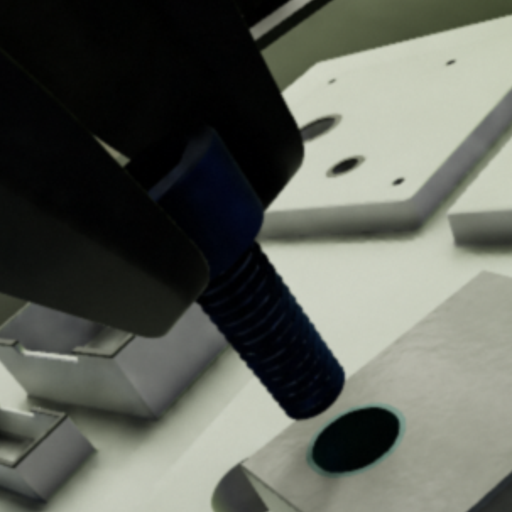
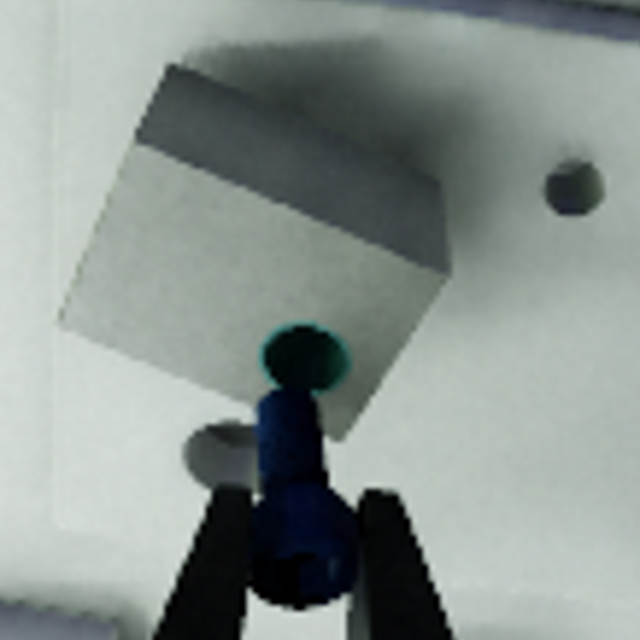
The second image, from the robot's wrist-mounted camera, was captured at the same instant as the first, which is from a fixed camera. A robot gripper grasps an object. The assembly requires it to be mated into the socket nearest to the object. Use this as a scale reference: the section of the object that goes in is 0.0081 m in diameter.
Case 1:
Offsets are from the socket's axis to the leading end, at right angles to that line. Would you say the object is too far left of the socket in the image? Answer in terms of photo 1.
Yes
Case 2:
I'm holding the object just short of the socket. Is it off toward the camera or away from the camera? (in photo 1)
It's off away from the camera.
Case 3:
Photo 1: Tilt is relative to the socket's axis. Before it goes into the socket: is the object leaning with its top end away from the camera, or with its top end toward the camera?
toward
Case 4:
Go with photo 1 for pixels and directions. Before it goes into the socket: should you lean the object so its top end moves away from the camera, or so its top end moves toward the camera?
away
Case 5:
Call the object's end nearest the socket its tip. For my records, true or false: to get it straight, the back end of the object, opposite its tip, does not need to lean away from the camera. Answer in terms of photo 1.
False
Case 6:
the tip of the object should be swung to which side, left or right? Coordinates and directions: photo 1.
left
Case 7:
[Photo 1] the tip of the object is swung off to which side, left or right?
right
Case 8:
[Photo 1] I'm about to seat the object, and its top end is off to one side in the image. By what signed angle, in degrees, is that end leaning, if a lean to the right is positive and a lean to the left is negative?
-7°
